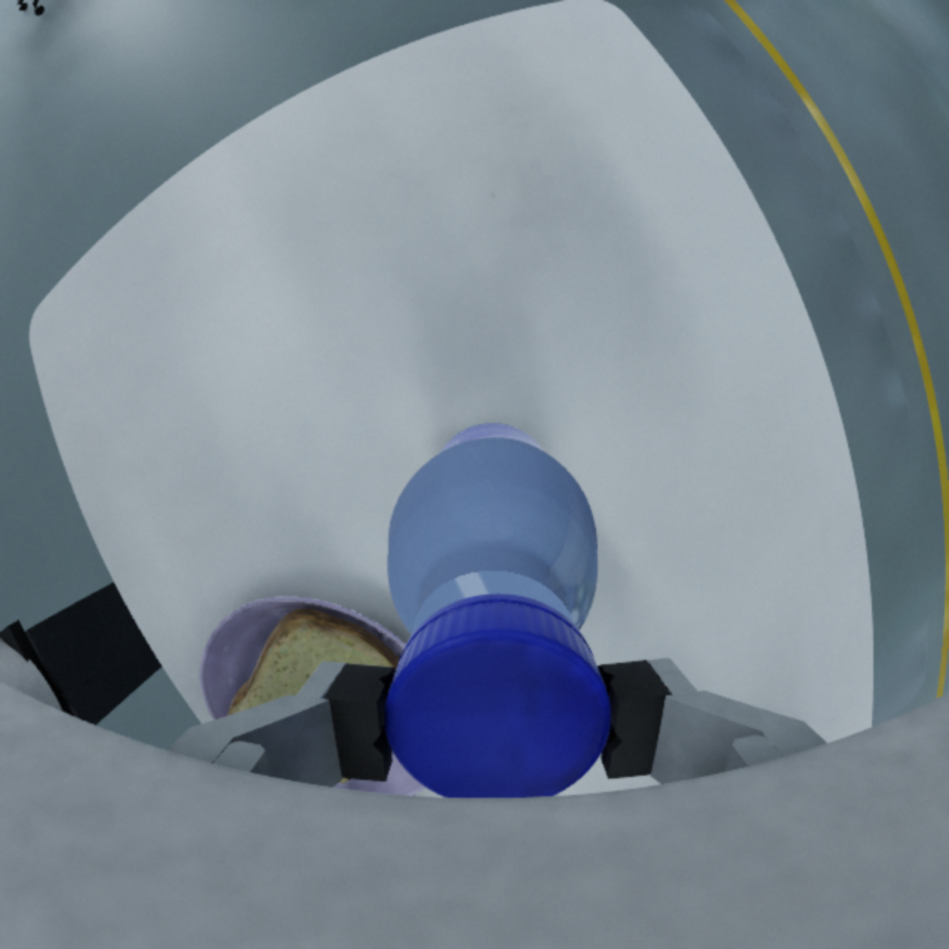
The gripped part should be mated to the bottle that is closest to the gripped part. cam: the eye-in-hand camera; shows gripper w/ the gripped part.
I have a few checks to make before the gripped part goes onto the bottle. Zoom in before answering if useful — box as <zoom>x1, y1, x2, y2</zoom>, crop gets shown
<zoom>350, 540, 660, 850</zoom>
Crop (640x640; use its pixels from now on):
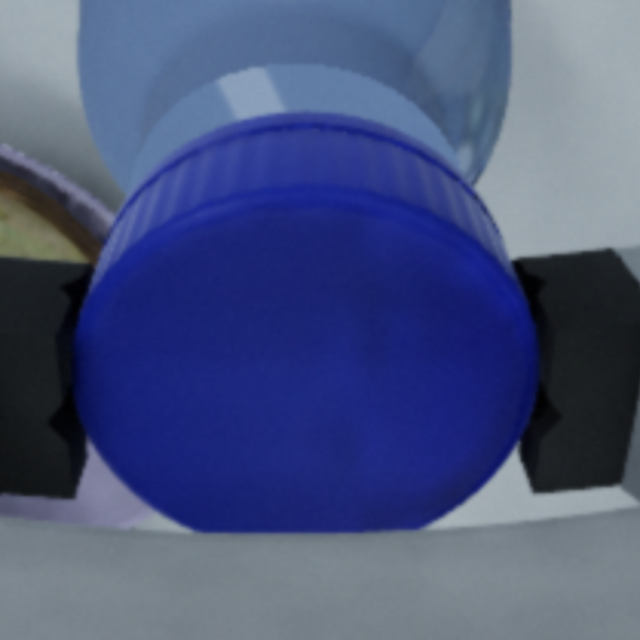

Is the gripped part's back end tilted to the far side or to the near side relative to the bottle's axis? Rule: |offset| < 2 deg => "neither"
near side

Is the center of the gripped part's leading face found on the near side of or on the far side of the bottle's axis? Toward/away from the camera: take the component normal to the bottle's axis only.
far side

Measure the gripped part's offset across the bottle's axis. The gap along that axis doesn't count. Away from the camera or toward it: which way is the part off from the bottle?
away
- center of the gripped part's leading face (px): (303, 298)
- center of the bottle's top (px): (300, 219)
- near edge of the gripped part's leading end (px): (297, 108)
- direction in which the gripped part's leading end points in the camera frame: [0.04, -0.06, 1.00]
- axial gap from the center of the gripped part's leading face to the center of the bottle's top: 4 mm
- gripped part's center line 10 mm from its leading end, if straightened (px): (305, 358)
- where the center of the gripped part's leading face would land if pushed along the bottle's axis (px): (302, 274)
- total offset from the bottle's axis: 7 mm
